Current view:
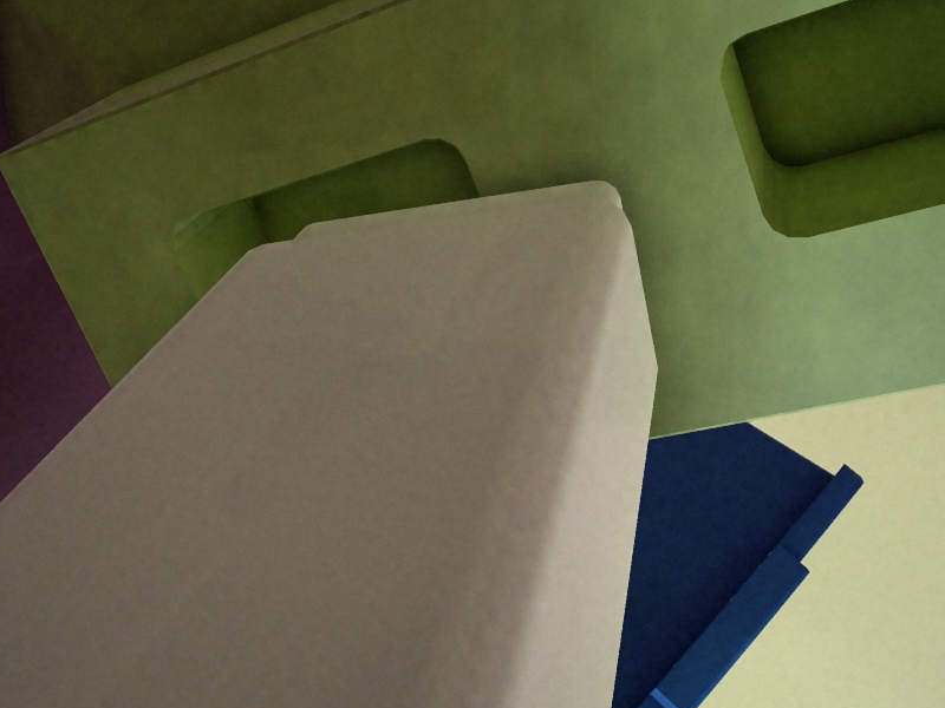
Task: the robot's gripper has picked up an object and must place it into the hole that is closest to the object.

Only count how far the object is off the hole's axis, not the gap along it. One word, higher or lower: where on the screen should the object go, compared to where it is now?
lower

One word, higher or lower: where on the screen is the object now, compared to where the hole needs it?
higher

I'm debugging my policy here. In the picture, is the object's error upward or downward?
Upward

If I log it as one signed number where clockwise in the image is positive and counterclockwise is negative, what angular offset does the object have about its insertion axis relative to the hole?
8°

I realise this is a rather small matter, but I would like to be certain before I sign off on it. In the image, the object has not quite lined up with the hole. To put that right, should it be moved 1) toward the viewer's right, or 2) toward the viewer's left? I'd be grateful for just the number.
2

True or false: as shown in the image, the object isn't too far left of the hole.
True

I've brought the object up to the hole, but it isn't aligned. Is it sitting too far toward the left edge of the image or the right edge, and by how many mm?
The right edge, 18.3 mm
